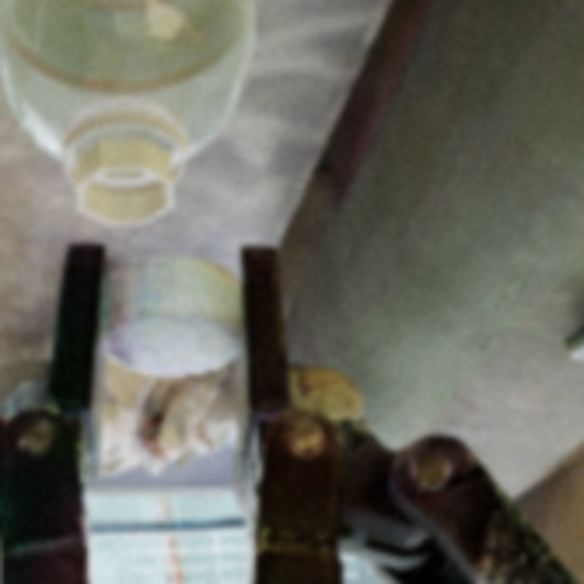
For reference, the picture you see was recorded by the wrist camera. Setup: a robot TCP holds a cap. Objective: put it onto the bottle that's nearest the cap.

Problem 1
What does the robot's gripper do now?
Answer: Tilt the cap's tail end 4 deg to the right, pivoting on its leading end. Move the cap 8.0 mm to the left and 10.0 mm further from the camera. Then push it straight on.
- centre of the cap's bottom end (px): (170, 293)
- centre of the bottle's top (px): (125, 197)
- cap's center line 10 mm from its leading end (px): (169, 343)
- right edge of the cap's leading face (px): (244, 294)
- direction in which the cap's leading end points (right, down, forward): [-0.04, -0.83, 0.56]
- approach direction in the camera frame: [-0.10, -0.81, 0.57]
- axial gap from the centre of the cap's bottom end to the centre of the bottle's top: 29.4 mm
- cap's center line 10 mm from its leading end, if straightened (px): (173, 342)
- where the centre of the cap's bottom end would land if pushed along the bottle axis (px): (163, 166)
